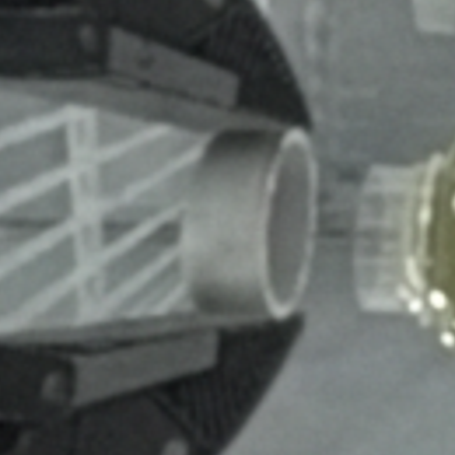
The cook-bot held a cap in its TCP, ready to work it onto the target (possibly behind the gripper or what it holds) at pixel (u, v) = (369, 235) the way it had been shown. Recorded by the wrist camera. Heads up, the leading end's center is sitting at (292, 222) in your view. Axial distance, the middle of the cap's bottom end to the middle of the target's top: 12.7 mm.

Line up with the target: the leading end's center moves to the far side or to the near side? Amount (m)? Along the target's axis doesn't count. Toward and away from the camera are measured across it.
Unclear from this view: probably between 0.0180 m to the far side and 0.0360 m to the far side. A closer look or another angle would help.
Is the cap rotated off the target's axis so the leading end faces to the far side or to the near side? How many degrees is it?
far side, 1°
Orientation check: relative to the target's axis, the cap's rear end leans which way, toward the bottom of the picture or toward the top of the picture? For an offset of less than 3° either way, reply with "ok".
ok
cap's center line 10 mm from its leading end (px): (243, 220)
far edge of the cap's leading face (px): (314, 223)
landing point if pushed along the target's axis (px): (352, 223)
